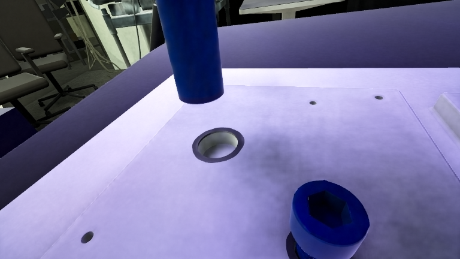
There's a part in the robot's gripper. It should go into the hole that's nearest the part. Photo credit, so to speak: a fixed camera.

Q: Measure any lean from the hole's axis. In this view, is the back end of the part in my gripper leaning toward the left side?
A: No
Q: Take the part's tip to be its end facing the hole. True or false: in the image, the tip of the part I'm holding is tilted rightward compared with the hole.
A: False
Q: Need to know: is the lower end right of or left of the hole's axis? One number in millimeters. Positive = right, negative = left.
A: -1.6
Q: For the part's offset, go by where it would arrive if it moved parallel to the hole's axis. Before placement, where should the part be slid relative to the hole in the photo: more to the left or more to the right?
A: It should be slid more to the right.
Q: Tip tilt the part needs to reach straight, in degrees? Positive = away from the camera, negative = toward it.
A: +5°
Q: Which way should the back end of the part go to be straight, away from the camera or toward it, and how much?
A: Toward the camera, 5 degrees.
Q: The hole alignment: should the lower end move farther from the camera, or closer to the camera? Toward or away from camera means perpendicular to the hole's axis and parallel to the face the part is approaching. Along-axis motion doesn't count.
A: closer
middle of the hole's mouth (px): [217, 143]
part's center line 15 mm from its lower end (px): [194, 50]
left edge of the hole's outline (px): [197, 148]
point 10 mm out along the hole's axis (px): [213, 124]
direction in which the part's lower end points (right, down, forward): [0.09, 0.84, 0.54]
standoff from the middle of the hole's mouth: 22.5 mm
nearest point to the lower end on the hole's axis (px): [206, 96]
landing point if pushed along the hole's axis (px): [213, 142]
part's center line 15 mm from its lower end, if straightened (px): [191, 52]
